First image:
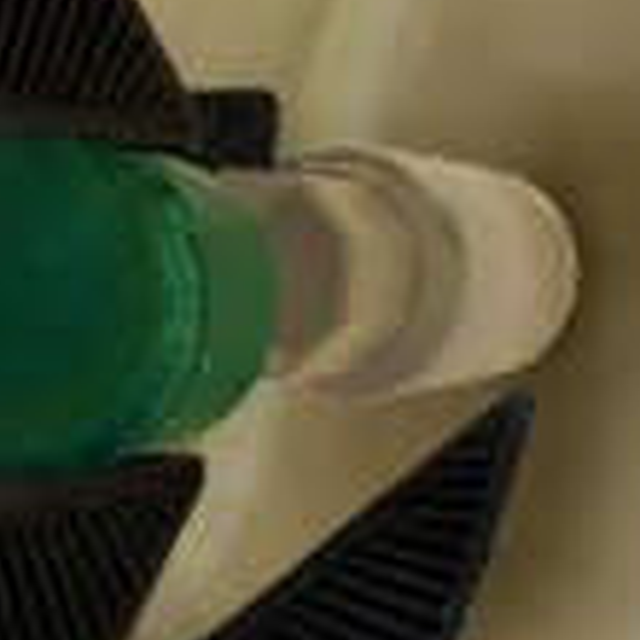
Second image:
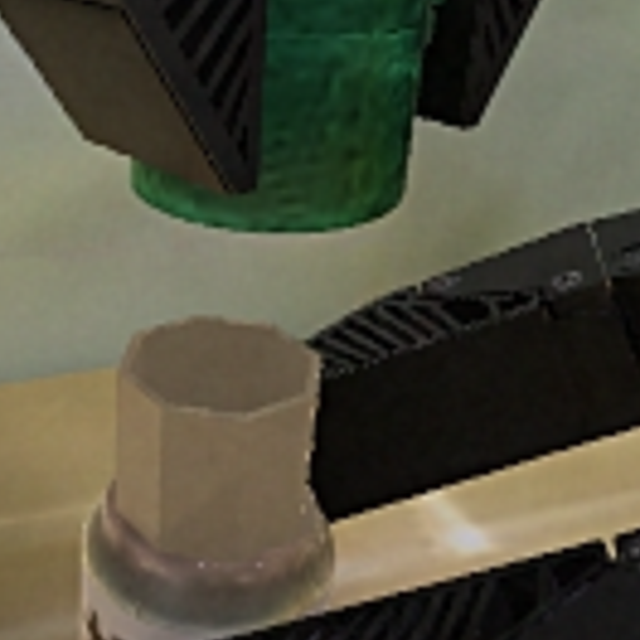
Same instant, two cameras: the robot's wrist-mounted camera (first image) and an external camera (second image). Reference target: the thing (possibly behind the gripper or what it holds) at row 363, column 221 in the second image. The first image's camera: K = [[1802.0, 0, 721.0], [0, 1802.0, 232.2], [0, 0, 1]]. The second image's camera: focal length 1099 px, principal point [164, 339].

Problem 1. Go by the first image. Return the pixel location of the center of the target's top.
[252, 273]

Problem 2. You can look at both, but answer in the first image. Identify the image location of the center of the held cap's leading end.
[139, 302]

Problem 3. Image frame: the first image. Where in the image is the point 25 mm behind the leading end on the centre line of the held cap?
[24, 306]

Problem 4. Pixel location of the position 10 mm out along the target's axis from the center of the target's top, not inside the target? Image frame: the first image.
[218, 273]

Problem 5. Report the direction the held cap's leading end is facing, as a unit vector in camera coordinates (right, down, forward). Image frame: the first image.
[0.13, 0.02, 0.99]

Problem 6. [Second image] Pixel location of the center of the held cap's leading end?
[265, 183]

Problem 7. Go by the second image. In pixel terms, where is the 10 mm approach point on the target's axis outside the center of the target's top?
[226, 296]

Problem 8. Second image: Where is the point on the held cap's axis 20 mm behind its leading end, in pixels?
[276, 16]

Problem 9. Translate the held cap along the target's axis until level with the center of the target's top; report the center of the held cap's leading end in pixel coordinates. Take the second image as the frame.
[251, 363]

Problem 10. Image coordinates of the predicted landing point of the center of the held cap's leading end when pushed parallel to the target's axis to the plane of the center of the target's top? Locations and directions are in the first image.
[235, 299]

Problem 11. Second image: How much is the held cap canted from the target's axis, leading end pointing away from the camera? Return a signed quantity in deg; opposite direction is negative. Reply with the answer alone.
-1

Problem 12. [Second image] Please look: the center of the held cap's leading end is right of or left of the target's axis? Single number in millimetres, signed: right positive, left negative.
3.9
